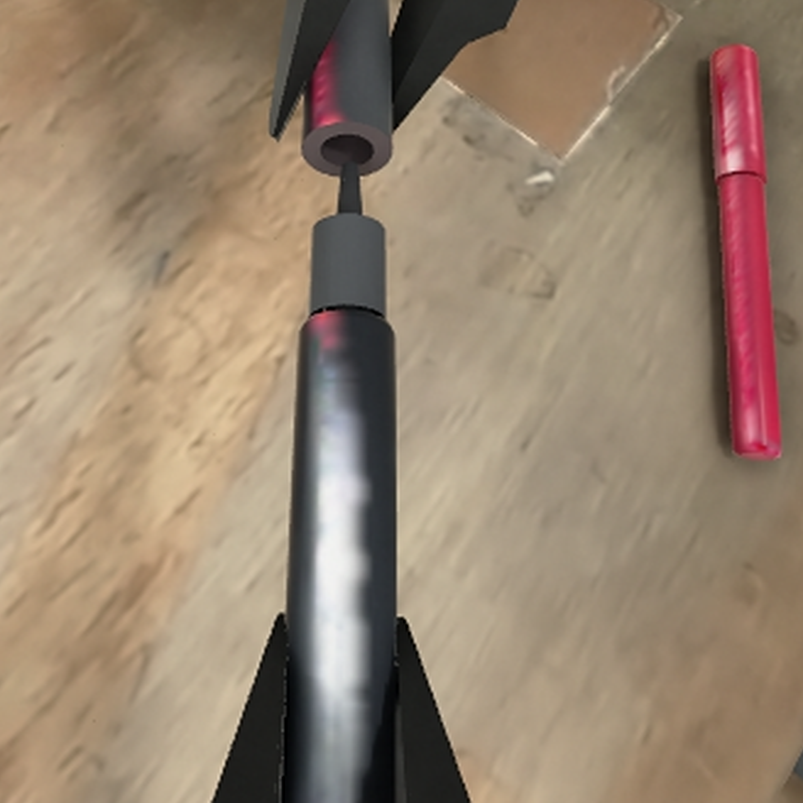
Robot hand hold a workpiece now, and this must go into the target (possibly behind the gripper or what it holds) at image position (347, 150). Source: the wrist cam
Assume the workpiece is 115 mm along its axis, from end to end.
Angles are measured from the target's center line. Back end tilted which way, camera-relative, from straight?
Away from the camera.
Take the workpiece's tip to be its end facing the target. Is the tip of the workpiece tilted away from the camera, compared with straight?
No
